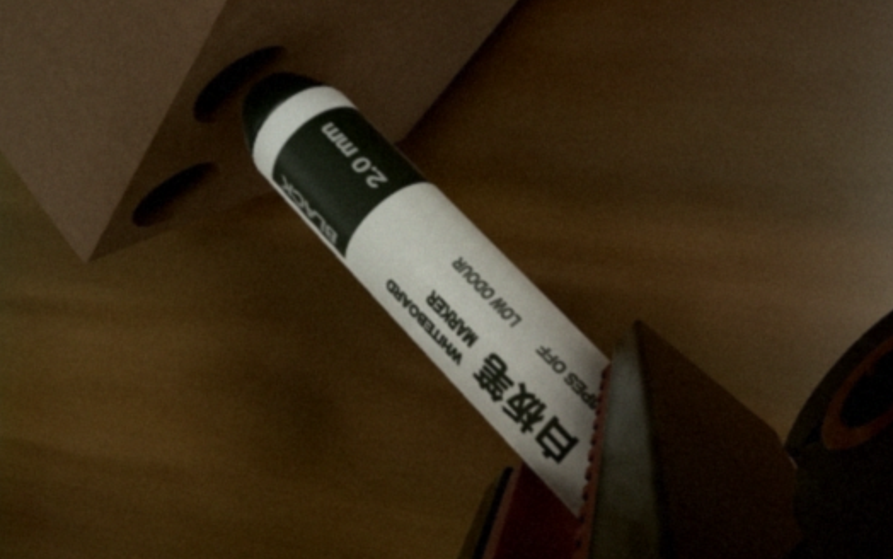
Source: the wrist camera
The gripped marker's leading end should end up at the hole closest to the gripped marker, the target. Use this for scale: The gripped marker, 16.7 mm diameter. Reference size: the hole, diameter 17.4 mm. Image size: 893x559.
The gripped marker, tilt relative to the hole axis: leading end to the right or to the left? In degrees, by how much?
Left, 5 degrees
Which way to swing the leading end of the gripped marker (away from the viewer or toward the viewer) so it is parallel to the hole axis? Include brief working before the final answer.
If it were straight, the gripped marker would be seen about 69° from end-on
It's seen about 54° from end-on
Its tail end leans 69 - 54 = 15° toward the viewer, so its leading end points away from the viewer
Final answer: Toward
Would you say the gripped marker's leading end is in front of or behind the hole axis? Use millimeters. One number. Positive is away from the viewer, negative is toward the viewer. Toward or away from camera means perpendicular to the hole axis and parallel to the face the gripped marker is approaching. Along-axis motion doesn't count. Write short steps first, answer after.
Leading end at (269, 99), hole at (243, 85)
Gap along the axis ≈ 3.9 mm
Pushed straight in, it lands at (253, 78)
Its miss has a component of 0.5 px away from the viewer
Scale that way ≈ 2.68 px/mm
Offset = 0.5 / 2.68 = 0.2 mm
Final answer: 0.2
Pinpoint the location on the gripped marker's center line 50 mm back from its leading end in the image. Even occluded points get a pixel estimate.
(488, 328)
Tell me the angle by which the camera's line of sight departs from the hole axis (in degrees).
68 degrees
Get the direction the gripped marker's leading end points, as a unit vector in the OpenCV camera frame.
[-0.67, -0.67, 0.32]
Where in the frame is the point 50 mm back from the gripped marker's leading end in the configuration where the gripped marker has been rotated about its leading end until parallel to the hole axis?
(472, 364)
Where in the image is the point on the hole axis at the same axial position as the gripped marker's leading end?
(259, 105)
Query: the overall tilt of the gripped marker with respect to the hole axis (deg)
16 degrees
